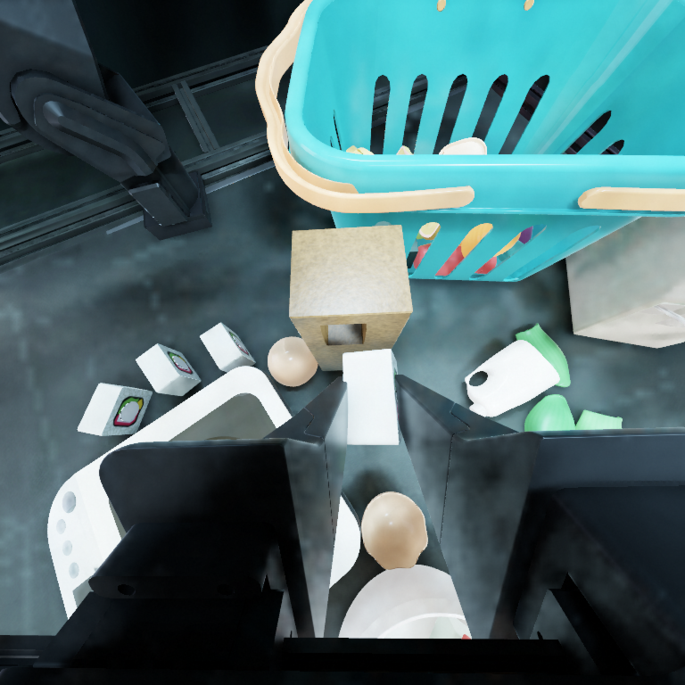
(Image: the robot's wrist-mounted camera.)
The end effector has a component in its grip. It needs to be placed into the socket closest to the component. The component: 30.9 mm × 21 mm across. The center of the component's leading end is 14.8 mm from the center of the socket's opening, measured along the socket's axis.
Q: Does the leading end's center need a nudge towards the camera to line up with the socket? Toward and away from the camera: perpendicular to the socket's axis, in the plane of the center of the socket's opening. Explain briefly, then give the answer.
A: Leading end at (372, 357), socket at (344, 335)
Gap along the axis ≈ 14.8 mm
Pushed straight in, it lands at (370, 327)
Its miss has a component of 7.0 px towards the camera
Scale that way ≈ 0.68 px/mm
Offset = 7.0 / 0.68 = 10.3 mm
Final answer: No
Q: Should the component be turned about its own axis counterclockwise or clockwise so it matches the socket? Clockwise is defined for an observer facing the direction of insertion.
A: Clockwise
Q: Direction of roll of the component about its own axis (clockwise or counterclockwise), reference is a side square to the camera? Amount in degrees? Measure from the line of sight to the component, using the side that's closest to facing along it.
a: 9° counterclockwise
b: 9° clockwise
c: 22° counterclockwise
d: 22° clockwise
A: a
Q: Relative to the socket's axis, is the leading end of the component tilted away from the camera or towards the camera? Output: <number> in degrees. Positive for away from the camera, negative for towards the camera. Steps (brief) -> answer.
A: If it were straight, the component would be seen about 76° from end-on
It's seen about 79° from end-on
Its back end leans 79 - 76 = 3° away from the camera, so its leading end points towards the camera
Final answer: -3
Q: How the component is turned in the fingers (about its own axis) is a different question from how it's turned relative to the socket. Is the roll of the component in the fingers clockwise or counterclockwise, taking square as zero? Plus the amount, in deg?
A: Counterclockwise, 13°
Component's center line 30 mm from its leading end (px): (376, 424)
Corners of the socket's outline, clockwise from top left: (319, 325), (367, 323), (364, 344), (326, 345)
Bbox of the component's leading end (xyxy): [342, 347, 396, 363]
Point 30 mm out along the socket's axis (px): (346, 393)
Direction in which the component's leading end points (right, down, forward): [-0.03, -0.97, 0.26]
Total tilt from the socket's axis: 3°
